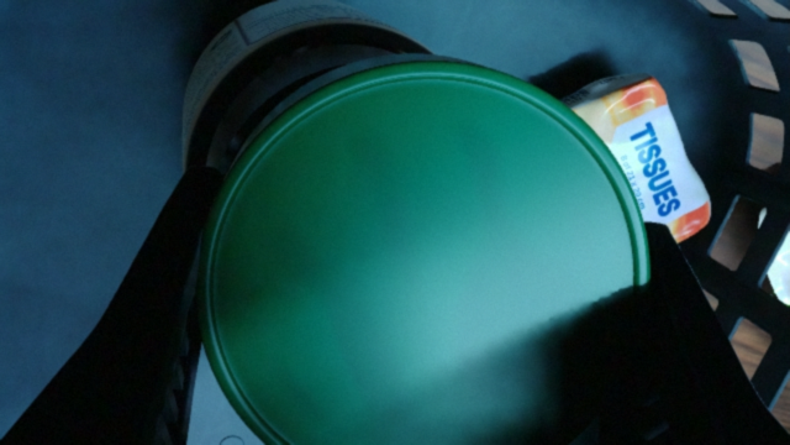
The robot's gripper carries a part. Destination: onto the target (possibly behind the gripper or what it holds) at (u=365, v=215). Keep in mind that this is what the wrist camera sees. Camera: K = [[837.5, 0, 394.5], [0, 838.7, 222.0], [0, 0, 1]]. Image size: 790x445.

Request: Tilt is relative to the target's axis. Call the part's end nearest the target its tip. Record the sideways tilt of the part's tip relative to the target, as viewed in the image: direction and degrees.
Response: Right, 9.1°

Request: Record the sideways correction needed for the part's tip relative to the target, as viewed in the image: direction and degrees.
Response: Left, 9.1°

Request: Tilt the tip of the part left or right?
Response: Left

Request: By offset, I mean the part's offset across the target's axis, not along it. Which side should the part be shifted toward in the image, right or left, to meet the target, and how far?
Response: Left, 4 mm

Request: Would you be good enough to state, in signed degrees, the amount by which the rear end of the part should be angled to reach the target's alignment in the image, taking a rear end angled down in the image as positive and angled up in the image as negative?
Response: +8.5°

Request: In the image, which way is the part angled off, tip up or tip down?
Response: Tip down
